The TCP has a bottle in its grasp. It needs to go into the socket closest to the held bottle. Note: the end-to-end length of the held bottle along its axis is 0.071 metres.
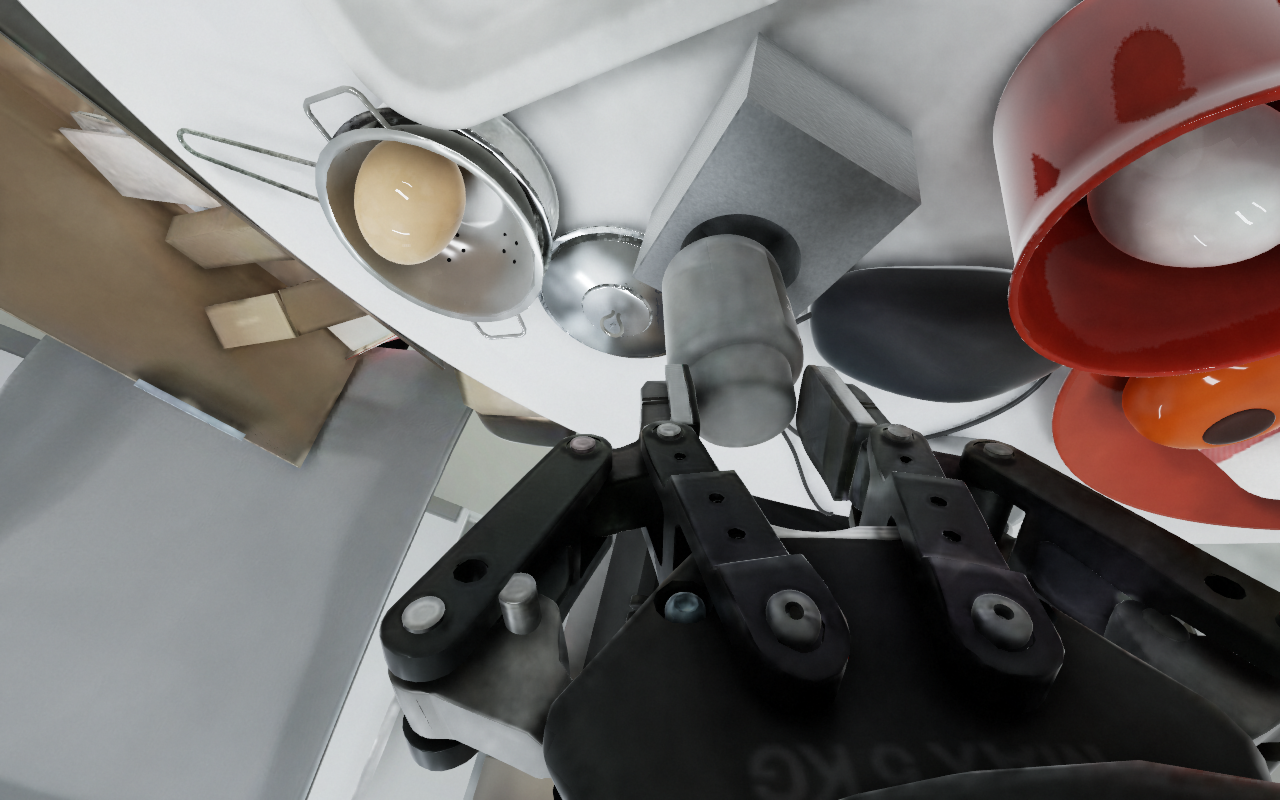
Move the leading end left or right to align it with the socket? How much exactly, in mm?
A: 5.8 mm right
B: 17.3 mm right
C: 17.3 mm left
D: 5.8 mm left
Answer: A

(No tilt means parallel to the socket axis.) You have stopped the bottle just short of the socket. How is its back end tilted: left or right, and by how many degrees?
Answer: Right, 11°

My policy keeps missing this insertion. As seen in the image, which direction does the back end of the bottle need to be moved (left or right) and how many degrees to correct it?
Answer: Left, 11 degrees

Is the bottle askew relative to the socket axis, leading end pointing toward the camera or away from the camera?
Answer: away

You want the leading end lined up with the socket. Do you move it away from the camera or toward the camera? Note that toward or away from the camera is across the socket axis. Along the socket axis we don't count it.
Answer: toward

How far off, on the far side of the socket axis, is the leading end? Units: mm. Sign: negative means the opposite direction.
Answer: 5.8

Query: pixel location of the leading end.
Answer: [719, 282]

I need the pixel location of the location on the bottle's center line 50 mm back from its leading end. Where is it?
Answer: [735, 366]

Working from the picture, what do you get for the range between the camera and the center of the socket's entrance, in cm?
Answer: 22.2 cm

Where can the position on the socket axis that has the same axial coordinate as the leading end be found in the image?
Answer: [737, 272]

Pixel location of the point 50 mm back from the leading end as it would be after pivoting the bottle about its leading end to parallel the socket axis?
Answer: [701, 385]

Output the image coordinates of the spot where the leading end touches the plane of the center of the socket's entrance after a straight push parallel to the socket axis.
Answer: [721, 272]

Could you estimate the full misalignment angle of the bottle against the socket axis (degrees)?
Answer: 16°
